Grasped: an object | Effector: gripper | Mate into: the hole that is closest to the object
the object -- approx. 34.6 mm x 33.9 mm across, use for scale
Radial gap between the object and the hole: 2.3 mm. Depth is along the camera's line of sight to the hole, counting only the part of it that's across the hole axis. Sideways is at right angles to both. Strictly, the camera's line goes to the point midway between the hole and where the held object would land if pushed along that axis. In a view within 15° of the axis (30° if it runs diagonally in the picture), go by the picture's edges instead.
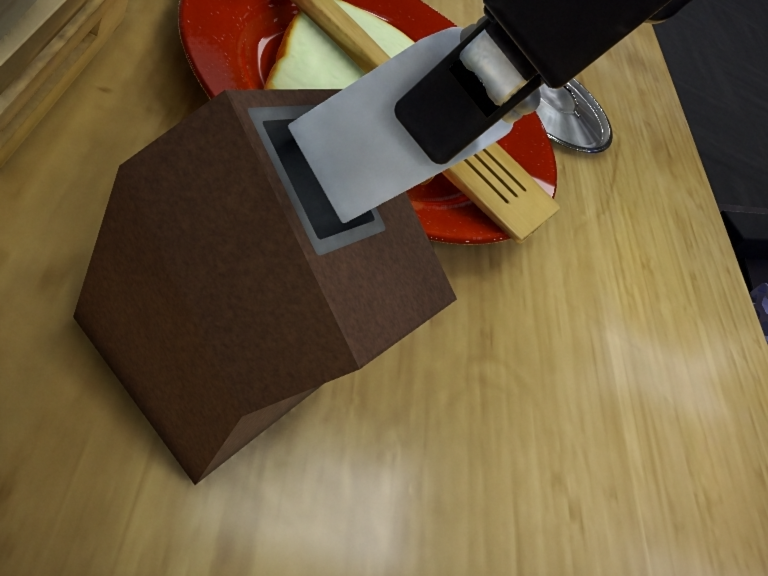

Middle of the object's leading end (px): (337, 164)
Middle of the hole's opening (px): (322, 174)
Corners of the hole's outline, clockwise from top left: (261, 121), (326, 116), (375, 220), (318, 240)
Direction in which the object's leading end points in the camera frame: [-0.79, 0.37, 0.48]
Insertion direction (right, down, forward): [-0.79, 0.36, 0.49]
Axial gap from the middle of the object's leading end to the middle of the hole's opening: 2 mm
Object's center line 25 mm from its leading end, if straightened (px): (398, 128)
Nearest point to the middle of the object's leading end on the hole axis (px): (327, 171)
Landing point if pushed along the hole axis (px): (332, 167)
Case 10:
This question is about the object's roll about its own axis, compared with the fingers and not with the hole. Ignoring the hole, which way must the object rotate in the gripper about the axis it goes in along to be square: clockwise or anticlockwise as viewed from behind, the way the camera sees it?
anticlockwise
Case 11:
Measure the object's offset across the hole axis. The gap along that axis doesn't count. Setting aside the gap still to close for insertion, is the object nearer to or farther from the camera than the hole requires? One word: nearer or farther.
farther
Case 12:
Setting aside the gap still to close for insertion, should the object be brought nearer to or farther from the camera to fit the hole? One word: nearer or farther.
nearer
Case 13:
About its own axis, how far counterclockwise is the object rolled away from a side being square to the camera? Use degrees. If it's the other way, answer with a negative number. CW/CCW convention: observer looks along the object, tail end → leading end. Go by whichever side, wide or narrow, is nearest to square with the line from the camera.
-2
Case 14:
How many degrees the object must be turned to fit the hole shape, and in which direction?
7° clockwise
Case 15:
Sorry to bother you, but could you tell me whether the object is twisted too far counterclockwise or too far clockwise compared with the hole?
Counterclockwise
